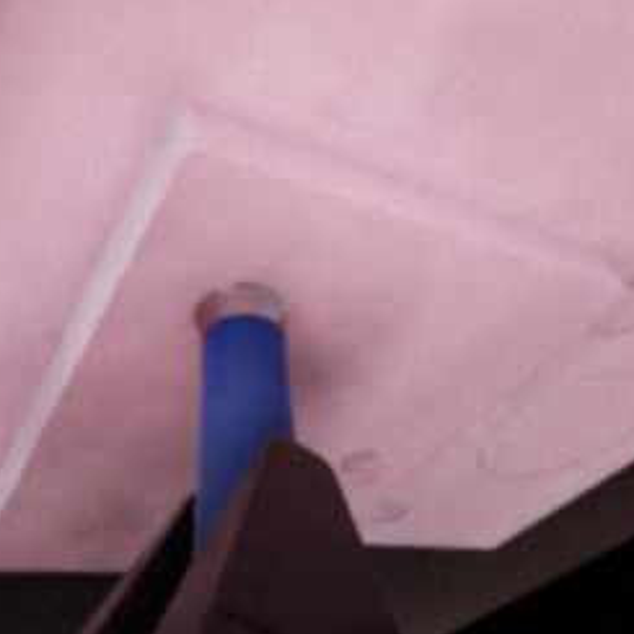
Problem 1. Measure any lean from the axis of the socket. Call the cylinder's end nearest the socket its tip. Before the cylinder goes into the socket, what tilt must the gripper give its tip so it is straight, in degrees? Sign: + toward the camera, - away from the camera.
+5°

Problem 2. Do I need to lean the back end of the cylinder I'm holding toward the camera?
No.

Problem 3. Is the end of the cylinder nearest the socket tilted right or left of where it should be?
right
